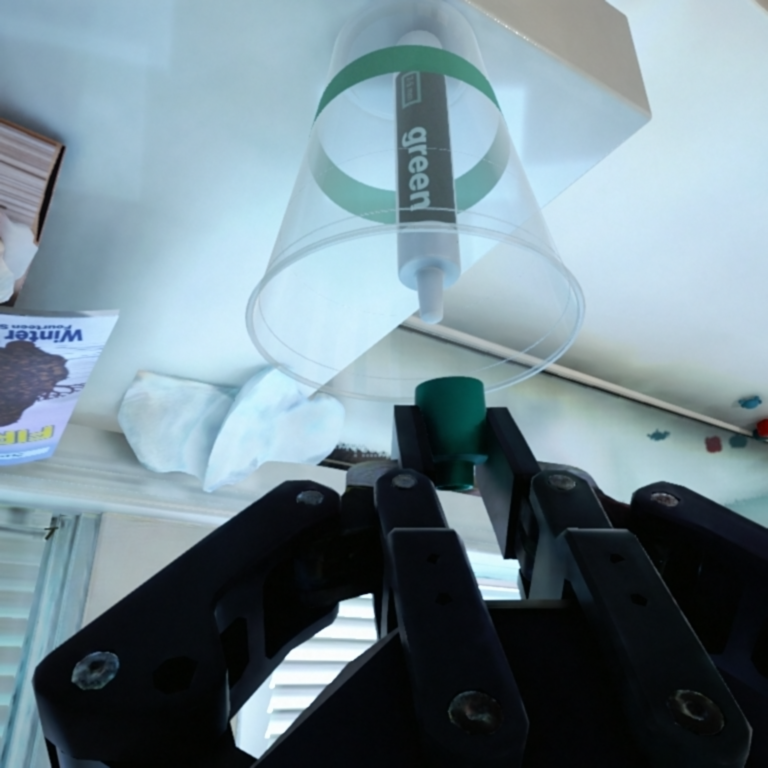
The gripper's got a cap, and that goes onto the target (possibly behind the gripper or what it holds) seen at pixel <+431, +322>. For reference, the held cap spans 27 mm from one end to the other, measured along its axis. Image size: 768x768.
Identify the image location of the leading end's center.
[448, 385]
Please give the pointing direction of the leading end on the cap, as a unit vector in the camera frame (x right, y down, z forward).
[-0.01, -0.95, 0.32]
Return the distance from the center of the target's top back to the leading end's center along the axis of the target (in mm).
17 mm
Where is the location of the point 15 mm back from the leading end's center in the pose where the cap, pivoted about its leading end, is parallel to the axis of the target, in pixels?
[451, 438]
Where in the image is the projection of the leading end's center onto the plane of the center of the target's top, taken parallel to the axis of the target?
[445, 329]
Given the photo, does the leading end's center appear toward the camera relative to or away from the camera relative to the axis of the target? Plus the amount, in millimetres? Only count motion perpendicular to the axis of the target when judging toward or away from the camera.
away, 4 mm
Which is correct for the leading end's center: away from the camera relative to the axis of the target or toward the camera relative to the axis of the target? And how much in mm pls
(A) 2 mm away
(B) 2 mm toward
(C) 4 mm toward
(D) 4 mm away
D
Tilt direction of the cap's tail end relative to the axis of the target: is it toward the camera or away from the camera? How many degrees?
away, 7.1°
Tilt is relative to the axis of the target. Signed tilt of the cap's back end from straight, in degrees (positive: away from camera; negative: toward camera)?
+7.1°
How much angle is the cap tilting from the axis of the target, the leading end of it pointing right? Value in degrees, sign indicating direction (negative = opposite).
0.8
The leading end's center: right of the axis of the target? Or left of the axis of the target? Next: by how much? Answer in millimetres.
right, 4 mm
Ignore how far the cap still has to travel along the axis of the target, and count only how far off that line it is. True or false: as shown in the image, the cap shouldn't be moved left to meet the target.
False
